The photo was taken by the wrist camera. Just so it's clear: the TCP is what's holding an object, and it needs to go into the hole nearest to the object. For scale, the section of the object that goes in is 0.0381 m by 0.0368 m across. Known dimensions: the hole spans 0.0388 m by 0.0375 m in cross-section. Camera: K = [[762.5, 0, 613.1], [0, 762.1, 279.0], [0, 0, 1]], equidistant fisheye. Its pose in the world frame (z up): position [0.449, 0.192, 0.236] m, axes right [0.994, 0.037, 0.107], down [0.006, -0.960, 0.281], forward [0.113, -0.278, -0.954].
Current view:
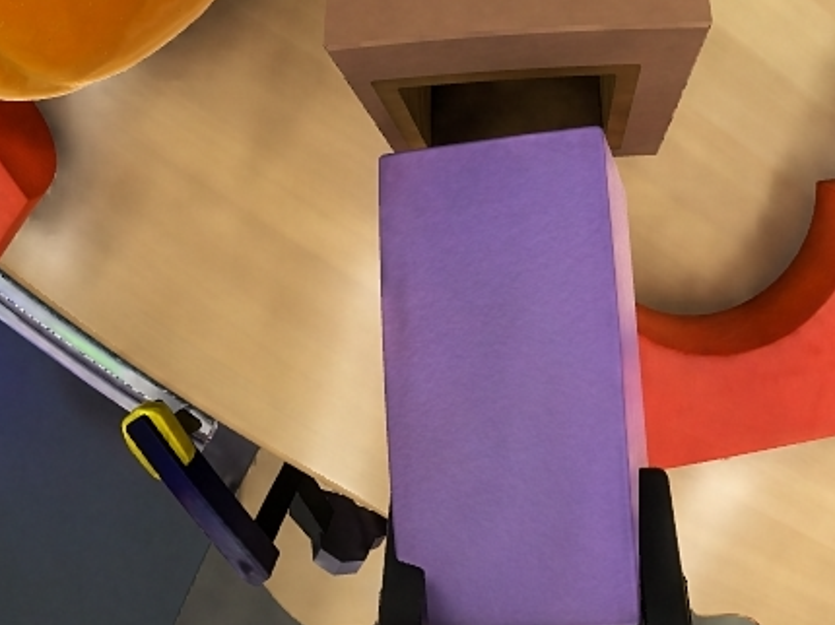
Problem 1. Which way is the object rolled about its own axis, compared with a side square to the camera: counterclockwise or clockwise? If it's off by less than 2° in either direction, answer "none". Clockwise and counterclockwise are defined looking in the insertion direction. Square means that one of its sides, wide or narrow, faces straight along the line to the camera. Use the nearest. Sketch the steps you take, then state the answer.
Across its leading end, its midline runs from (417, 184) to (615, 159)
Square to the camera, that would run from (411, 177) to (615, 166)
So it's rolled about 12° counterclockwise
So: Counterclockwise
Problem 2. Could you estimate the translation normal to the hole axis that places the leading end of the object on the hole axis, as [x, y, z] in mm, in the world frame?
[0.3, -2.9, -6.5]
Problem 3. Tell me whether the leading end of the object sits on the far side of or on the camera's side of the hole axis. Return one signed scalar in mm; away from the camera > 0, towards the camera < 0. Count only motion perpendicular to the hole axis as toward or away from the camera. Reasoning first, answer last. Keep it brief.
Leading end at (513, 171), hole at (512, 119)
Gap along the axis ≈ 12.6 mm
Pushed straight in, it lands at (510, 105)
Its miss has a component of 13.4 px towards the camera
Scale that way ≈ 1.89 px/mm
Offset = 13.4 / 1.89 = 7.1 mm
So: -7.1
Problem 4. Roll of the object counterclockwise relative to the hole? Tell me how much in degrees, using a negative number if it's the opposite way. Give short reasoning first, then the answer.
Across its leading end, its midline runs from (417, 184) to (615, 159)
Matched to the hole, that would run from (412, 179) to (615, 164)
So it's rolled about 10° counterclockwise
So: 10
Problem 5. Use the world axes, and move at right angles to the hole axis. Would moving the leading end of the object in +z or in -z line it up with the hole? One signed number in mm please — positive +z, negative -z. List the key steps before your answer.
Move right ≈ 0.3 mm, along [1.00, 0.06, -0.03]
Move away from the camera ≈ 7.1 mm, along [0.00, -0.42, -0.91]
z: 0.3 × -0.03 + 7.1 × -0.91 = -6.5 mm
So: -6.5
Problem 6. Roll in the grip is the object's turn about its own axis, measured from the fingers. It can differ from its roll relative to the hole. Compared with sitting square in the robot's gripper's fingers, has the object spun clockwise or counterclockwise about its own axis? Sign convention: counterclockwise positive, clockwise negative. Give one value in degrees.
11
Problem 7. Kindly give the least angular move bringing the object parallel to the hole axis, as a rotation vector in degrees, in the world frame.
[1, 0, 0]
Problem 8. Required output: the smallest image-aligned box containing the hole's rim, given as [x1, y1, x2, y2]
[395, 73, 617, 156]
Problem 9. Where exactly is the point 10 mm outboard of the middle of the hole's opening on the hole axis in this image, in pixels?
(514, 169)
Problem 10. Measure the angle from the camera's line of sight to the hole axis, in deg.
70°
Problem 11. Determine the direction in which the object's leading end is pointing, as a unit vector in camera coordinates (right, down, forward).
[-0.08, -0.99, 0.15]
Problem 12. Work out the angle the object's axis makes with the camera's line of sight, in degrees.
73°
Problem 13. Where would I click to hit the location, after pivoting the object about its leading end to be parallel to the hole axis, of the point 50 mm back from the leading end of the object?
(530, 456)
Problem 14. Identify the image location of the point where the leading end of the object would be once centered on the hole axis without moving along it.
(515, 182)
